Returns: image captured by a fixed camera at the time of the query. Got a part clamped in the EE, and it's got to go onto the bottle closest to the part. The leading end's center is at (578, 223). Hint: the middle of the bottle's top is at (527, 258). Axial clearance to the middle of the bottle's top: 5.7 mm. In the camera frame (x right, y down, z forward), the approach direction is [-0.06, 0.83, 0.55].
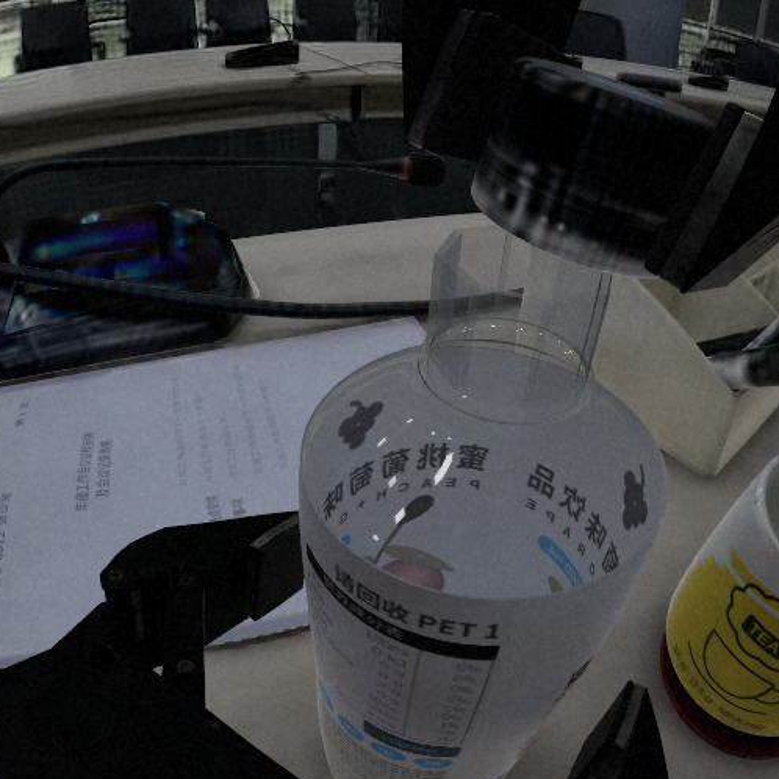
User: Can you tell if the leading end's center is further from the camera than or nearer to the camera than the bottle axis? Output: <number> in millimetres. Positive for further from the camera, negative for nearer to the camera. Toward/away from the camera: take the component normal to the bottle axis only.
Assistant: 2.8

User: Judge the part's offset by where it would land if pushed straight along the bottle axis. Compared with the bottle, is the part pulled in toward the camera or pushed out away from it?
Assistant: Pushed out
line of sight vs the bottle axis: 66.5°
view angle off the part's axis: 73.1°
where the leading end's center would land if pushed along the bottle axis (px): (571, 259)
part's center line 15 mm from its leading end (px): (612, 124)

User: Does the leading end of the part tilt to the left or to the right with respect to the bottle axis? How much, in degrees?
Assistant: 8.2° left

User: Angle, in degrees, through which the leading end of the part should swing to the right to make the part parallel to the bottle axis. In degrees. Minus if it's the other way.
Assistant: 8.2
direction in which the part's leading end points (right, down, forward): [-0.21, 0.81, 0.55]
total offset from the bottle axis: 6.9 mm
